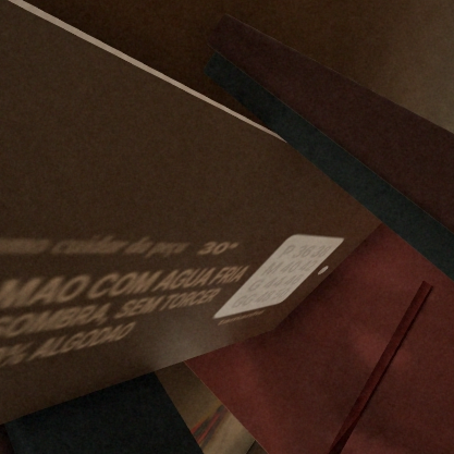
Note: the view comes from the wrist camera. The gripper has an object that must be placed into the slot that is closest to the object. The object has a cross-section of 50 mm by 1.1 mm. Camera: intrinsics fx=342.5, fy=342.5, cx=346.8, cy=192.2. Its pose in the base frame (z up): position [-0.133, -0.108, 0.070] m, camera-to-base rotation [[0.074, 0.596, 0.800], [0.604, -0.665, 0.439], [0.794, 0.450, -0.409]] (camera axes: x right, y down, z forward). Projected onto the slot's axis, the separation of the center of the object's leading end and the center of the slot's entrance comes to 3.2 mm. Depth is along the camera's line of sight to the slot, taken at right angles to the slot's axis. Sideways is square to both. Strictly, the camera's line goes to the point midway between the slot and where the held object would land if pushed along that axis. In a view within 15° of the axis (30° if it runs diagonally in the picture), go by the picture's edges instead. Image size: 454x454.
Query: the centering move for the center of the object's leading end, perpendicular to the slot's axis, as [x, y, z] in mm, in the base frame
[8.7, -14.2, 22.4]

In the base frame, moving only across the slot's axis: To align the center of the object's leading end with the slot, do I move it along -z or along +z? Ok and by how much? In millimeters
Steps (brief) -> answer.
Move toward the bottom of the picture ≈ 27.8 mm, along [0.28, -0.46, 0.85]
Move to the far side ≈ 2.1 mm, along [0.44, -0.72, -0.53]
z: 27.8 × 0.85 + 2.1 × -0.53 = 22.5 mm
Answer: 22.5 mm +z

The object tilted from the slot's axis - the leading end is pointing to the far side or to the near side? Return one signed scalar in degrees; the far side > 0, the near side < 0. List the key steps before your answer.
Leading end at (333, 267)
50 mm back along its center line: (164, 283)
If it were straight, that would be at (172, 281)
The difference has a component of 8.2 px to the far side
At about 6.34 px/mm, that's 8.2 / 6.34 = 1.3 mm
Its rear end leans asin(1.3 / 50) = 1° that way, so its leading end points to the near side
Answer: -1

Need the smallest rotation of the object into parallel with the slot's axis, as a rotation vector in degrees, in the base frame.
[-1, 1, -1]

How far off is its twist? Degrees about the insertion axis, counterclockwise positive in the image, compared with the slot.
-17

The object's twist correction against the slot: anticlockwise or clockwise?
The twist correction is anticlockwise.

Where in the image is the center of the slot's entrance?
(377, 374)

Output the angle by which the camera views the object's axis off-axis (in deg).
26

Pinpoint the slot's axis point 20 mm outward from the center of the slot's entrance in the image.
(346, 408)

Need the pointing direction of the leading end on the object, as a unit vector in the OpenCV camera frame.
[0.40, 0.15, 0.90]

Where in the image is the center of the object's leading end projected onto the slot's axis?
(373, 379)

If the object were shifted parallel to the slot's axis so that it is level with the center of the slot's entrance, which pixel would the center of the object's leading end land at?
(338, 267)
